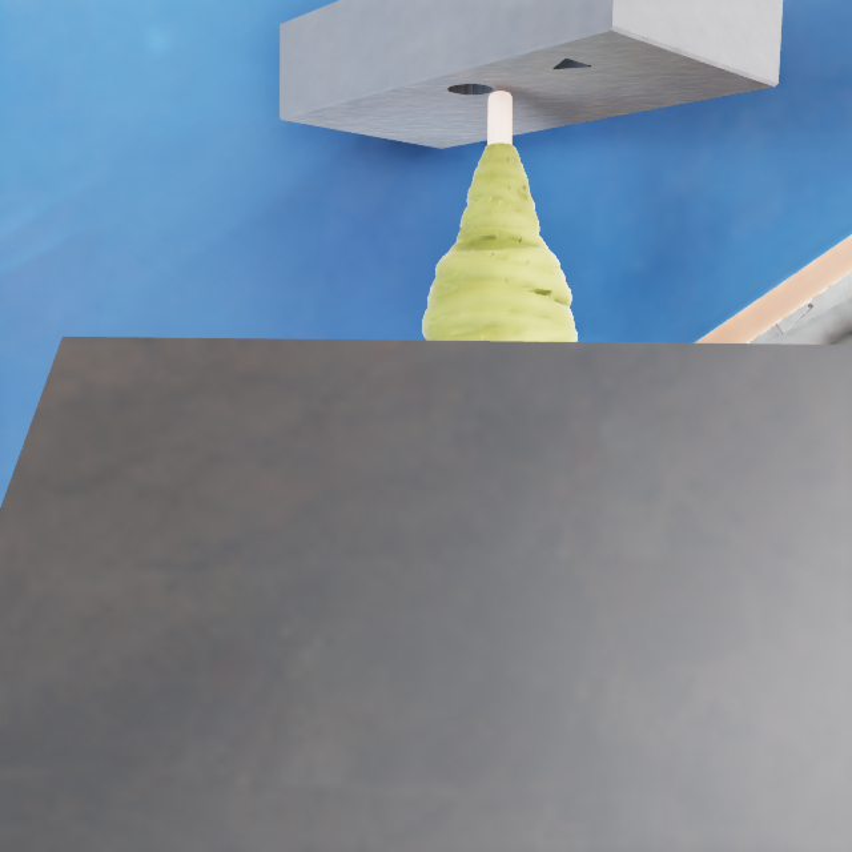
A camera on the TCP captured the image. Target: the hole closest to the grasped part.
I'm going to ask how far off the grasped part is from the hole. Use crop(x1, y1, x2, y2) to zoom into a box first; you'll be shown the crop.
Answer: crop(400, 10, 630, 240)
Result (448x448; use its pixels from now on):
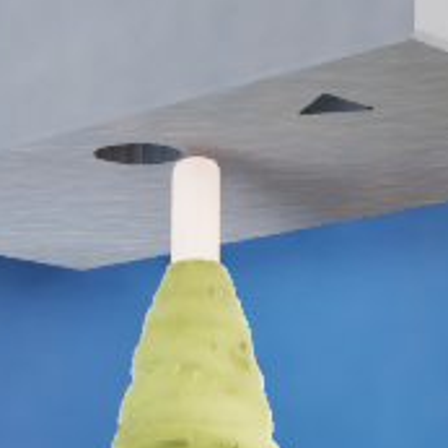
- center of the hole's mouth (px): (138, 154)
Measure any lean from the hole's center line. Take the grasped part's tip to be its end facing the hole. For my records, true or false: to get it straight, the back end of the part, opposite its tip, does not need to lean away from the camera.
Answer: False
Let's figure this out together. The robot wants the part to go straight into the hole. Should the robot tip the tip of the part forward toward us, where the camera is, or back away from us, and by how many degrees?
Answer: Forward toward us, 10 degrees.
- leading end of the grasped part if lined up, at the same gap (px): (138, 169)
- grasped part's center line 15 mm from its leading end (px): (194, 323)
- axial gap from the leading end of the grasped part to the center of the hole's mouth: 1.3 mm
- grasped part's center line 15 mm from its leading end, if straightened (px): (192, 330)
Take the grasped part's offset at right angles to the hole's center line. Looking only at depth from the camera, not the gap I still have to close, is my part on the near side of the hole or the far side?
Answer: It's on the near side.
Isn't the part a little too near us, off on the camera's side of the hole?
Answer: Yes
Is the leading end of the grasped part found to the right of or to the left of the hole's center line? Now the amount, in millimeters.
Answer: right, 5.4 mm
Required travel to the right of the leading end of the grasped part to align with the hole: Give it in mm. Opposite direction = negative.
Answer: -5.4
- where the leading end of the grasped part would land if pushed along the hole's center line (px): (196, 149)
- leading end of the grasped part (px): (196, 164)
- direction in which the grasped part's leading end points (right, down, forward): [0.02, -1.00, 0.07]
